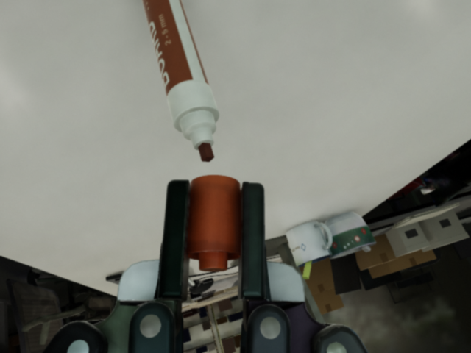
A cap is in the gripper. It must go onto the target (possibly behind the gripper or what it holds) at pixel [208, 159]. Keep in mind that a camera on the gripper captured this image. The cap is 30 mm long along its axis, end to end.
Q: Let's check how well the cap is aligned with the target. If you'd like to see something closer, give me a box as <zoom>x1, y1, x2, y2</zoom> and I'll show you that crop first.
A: <zoom>150, 120, 300, 270</zoom>
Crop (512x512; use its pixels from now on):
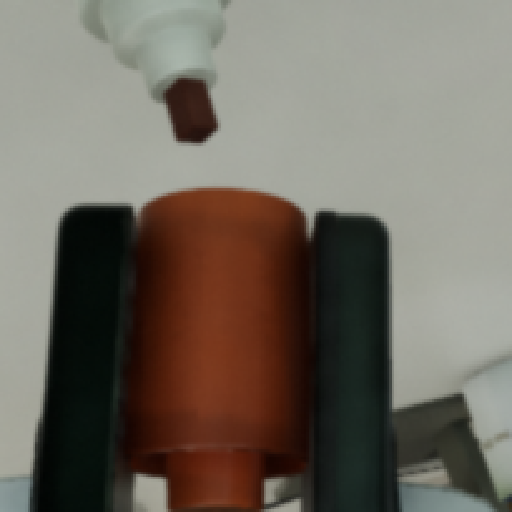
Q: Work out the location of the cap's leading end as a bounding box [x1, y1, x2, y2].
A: [135, 186, 307, 248]
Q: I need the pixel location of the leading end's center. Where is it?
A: [222, 219]
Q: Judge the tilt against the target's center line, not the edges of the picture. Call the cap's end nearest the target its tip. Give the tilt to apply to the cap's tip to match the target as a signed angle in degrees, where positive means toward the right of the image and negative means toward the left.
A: -16°
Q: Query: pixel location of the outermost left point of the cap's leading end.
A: [136, 221]
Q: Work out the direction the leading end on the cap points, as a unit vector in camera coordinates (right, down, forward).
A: [0.00, -0.92, 0.39]
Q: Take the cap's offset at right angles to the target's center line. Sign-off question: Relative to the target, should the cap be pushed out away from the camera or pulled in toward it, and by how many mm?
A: In toward the camera, 3.7 mm
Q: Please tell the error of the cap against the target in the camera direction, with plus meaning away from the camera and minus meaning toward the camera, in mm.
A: +3.7 mm
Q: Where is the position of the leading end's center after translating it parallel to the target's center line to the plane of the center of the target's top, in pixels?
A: [202, 150]
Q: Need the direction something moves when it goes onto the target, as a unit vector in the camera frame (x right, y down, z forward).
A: [-0.28, -0.89, 0.37]
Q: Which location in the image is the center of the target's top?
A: [198, 135]
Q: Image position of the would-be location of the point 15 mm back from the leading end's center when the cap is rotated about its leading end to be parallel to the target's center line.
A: [260, 352]
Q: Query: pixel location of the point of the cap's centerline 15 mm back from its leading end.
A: [218, 358]
